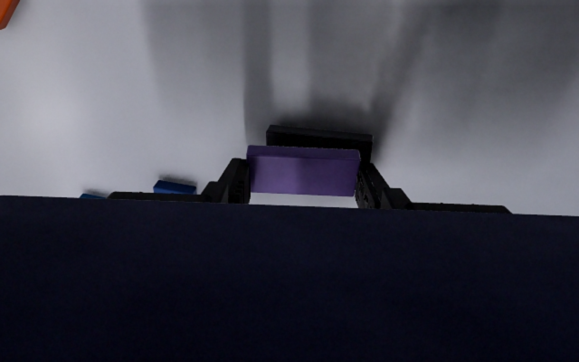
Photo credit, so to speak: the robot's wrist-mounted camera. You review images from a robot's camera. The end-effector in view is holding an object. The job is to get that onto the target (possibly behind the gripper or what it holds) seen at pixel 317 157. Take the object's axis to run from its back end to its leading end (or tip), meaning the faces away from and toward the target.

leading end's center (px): (302, 166)
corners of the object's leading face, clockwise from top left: (247, 143), (359, 148), (352, 186), (248, 182)
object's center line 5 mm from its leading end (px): (302, 174)
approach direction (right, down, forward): [0.19, -0.57, 0.80]
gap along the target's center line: 7 mm
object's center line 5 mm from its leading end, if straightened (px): (299, 172)
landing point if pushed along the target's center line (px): (305, 156)

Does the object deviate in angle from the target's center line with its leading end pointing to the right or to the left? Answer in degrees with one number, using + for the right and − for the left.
-11

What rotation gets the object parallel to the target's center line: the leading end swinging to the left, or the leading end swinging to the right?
right

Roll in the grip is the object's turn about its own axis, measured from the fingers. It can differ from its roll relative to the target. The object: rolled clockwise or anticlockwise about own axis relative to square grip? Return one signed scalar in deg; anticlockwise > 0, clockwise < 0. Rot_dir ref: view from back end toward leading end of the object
-1

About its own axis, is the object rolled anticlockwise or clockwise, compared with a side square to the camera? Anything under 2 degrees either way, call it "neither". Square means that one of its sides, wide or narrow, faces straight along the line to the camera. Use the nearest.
clockwise

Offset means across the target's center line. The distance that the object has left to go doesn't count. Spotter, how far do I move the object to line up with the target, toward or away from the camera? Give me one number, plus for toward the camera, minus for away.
+1 mm

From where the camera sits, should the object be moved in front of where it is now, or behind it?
in front

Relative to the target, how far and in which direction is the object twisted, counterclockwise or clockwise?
It's twisted 3° clockwise.

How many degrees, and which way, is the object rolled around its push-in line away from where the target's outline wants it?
3° clockwise.

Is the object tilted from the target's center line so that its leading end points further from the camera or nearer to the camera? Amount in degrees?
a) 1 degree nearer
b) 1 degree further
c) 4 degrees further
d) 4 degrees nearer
d
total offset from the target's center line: 5 mm
